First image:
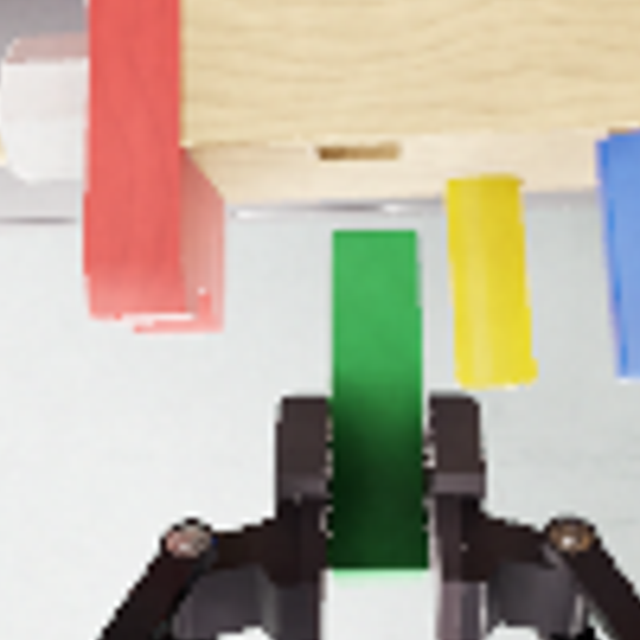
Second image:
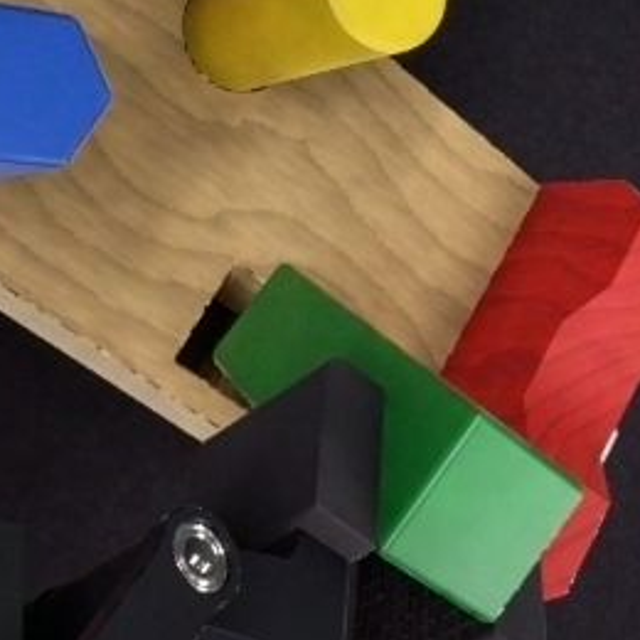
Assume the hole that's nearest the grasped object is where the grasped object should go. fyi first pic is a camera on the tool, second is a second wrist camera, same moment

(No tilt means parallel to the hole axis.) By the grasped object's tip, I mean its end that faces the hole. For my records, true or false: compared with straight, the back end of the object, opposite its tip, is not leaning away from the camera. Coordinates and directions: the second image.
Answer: True
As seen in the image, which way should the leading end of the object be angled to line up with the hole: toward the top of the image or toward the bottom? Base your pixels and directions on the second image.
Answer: bottom
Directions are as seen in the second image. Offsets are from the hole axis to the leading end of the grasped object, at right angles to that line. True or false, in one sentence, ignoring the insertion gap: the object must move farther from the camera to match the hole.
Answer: True, it must move farther from the camera.
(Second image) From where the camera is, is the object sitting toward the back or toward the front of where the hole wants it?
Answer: front
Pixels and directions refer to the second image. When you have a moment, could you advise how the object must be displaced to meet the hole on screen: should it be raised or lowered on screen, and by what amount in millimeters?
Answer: Lowered, 1 mm
